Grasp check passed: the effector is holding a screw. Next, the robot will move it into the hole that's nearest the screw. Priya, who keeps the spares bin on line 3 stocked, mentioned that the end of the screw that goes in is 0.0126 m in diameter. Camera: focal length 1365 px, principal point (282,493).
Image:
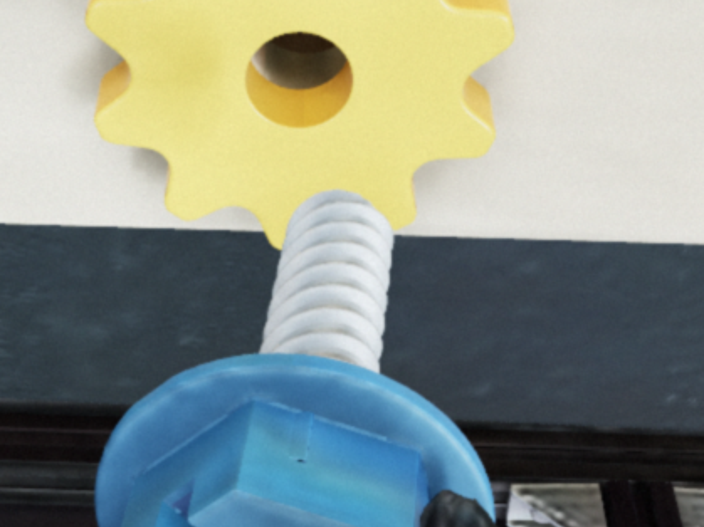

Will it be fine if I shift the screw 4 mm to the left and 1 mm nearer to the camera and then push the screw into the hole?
Not yet. Swing the screw's back end 6° to the right and 7° further from the camera, pivoting on its leading end. Then make that move, and guide it straight in.
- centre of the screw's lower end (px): (335,232)
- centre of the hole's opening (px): (299,81)
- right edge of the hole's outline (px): (353,80)
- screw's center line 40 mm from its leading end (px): (295,464)
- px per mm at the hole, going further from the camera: 7.1
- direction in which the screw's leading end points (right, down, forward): [0.12, -0.66, 0.74]
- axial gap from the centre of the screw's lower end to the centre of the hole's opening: 29 mm
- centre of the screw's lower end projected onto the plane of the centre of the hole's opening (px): (331,89)
